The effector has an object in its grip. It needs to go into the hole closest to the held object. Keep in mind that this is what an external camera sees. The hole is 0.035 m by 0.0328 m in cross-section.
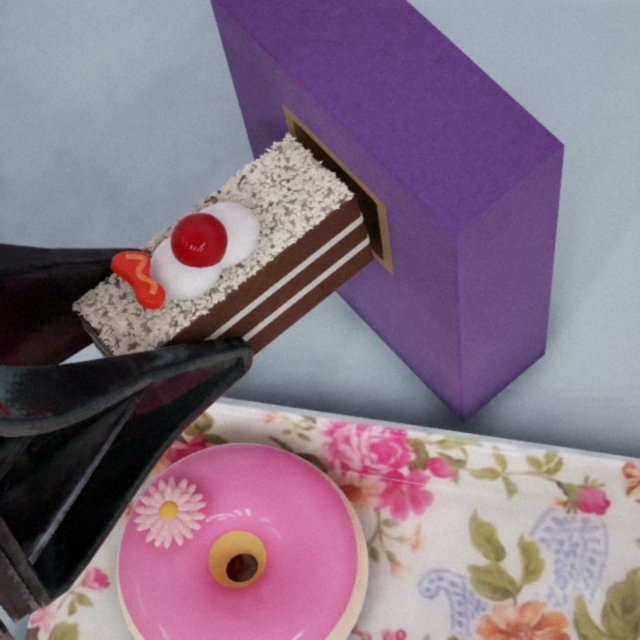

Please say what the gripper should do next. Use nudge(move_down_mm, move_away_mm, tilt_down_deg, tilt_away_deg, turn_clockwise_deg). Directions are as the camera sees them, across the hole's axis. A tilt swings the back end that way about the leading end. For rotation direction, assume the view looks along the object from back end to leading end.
nudge(0.4, -0.3, 1, 1, 10)
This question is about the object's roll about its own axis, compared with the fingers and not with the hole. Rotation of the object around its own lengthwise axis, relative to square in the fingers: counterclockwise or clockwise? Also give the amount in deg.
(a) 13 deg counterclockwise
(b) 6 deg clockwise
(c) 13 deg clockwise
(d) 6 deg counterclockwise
d
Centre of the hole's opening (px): [339, 192]
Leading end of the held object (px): [334, 194]
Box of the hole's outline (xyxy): [292, 118, 384, 262]
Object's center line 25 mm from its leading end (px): [259, 251]
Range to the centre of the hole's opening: 41.5 cm
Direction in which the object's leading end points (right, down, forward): [0.77, -0.61, 0.20]
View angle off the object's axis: 75 deg
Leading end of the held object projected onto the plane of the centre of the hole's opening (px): [338, 190]
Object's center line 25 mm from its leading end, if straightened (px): [260, 253]
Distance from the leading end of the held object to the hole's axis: 1 mm
